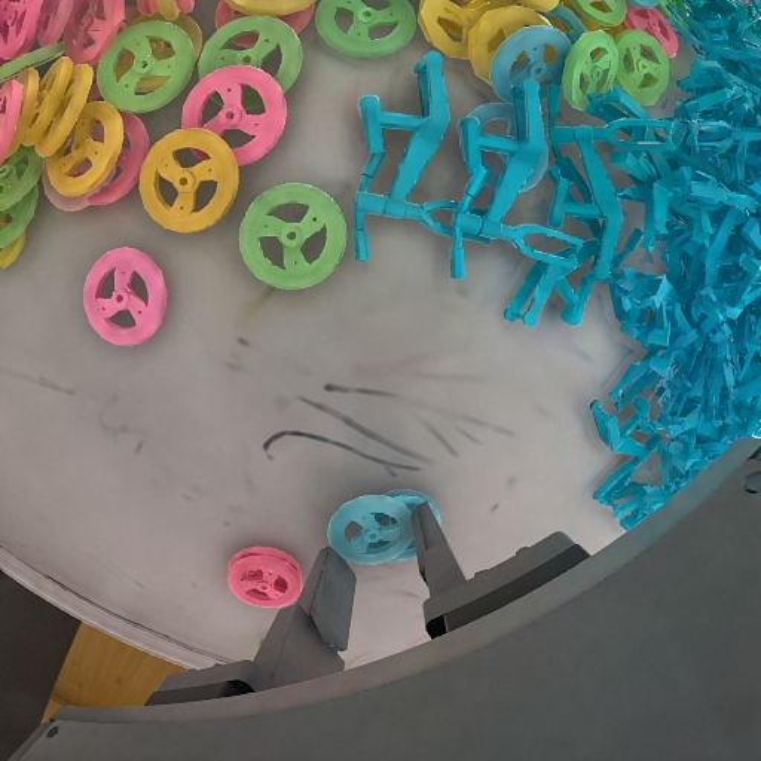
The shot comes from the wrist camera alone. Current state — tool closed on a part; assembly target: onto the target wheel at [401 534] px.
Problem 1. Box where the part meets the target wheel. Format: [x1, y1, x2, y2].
[250, 400, 470, 620]
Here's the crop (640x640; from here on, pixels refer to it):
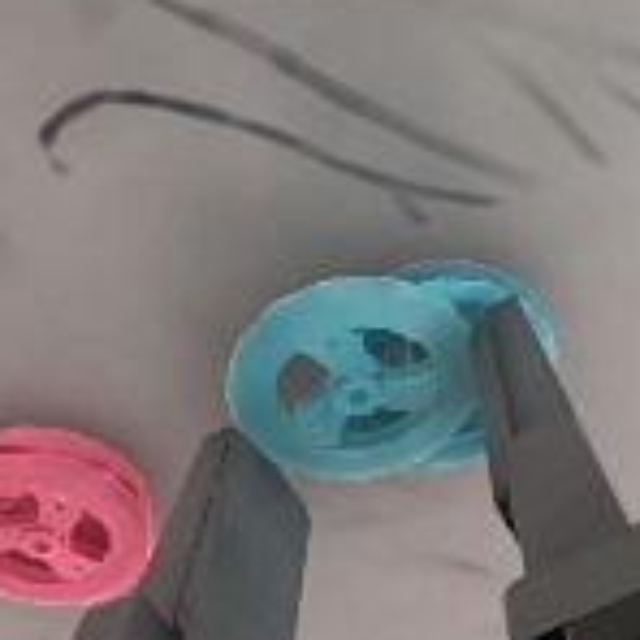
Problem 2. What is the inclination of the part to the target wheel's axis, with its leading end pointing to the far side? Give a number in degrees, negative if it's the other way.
+1
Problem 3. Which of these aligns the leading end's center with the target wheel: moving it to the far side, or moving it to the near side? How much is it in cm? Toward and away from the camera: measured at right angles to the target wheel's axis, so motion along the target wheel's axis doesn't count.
0.76 cm to the far side
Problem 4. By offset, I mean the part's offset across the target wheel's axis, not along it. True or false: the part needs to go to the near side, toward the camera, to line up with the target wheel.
False
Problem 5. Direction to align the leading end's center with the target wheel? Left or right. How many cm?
0.98 cm right
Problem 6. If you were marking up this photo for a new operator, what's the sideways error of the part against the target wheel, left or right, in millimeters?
Left, 9.8 mm
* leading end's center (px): (353, 370)
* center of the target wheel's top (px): (441, 392)
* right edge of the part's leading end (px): (475, 341)
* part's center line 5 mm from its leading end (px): (358, 397)
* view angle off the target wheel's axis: 44°
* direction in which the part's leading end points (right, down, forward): [-0.14, -0.32, 0.94]
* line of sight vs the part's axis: 41°
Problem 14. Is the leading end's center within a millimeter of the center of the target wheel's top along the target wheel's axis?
yes
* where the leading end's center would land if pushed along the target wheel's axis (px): (353, 366)
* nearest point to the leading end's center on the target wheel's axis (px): (442, 395)
